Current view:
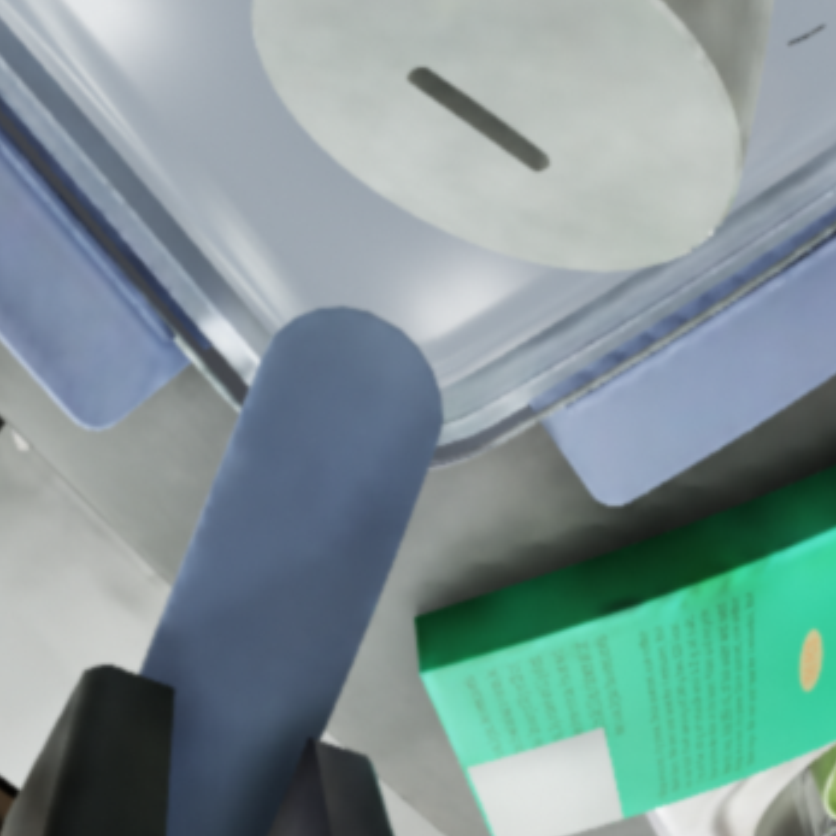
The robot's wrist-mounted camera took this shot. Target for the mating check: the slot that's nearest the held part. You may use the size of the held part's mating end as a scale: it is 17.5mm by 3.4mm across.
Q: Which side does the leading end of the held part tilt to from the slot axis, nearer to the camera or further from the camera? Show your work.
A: If it were straight, the held part would be seen about 70° from end-on
It's seen about 62° from end-on
Its back end leans 70 - 62 = 8° nearer to the camera, so its leading end points further from the camera
Answer: Further

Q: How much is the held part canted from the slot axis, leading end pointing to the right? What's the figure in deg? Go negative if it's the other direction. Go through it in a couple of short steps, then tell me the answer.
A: Leading end at (380, 321)
30 mm back along its center line: (260, 634)
If it were straight, that would be at (225, 616)
The difference has a component of 37.7 px to the right
At about 11.86 px/mm, that's 37.7 / 11.86 = 3.2 mm
Its back end leans asin(3.2 / 30) = 6° that way, so its leading end points to the left
Answer: -6

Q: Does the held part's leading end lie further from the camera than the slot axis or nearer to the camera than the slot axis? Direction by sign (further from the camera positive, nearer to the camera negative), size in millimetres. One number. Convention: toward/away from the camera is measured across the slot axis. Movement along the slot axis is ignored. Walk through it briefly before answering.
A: Leading end at (380, 321), slot at (481, 119)
Gap along the axis ≈ 27.5 mm
Pushed straight in, it lands at (486, 109)
Its miss has a component of 11.5 px nearer to the camera
Scale that way ≈ 5.45 px/mm
Offset = 11.5 / 5.45 = 2.1 mm
Answer: -2.1
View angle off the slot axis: 53 deg
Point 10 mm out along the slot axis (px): (447, 187)
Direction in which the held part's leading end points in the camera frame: [0.37, -0.90, 0.23]
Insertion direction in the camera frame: [0.47, -0.88, 0.08]
